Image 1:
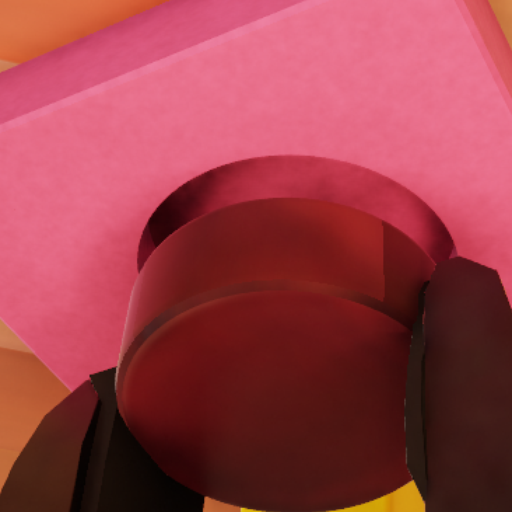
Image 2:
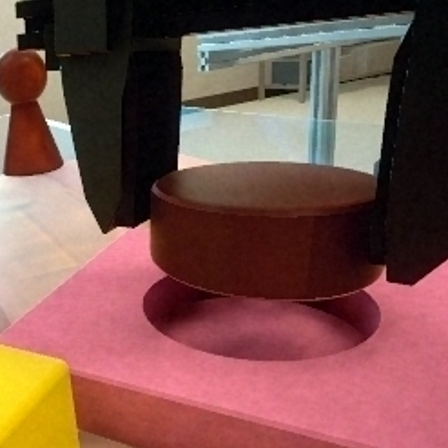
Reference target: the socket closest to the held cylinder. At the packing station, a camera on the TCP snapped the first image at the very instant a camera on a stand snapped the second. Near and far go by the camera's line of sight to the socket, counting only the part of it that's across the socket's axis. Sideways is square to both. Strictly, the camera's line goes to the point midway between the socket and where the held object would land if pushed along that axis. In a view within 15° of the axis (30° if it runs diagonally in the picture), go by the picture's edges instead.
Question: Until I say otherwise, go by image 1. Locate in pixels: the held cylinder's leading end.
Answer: x=291, y=316
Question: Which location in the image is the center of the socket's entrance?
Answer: x=297, y=277
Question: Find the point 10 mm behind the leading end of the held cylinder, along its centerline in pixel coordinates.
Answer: x=289, y=372
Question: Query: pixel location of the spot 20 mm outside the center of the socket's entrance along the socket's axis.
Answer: x=288, y=393
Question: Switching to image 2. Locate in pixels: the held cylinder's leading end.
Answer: x=256, y=260
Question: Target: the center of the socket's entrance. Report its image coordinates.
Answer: x=251, y=301
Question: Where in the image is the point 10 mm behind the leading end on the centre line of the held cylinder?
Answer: x=260, y=213
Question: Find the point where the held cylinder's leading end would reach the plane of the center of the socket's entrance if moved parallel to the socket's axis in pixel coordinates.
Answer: x=256, y=298
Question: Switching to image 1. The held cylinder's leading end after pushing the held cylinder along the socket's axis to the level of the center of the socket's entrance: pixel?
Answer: x=295, y=268
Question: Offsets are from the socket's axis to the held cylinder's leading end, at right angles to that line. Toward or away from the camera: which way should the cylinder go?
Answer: Away from the camera
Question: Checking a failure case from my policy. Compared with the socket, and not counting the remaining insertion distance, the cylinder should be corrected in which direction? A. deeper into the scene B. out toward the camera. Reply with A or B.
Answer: A
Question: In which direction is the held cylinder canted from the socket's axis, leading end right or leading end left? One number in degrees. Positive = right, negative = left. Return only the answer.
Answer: -1
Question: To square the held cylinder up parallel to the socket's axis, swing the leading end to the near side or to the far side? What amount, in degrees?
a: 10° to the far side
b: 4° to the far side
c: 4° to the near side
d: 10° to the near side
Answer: c
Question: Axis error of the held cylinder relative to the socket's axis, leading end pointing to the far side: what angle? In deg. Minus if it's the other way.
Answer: +4
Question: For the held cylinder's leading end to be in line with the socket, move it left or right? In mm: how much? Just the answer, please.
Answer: Right, 0.3 mm
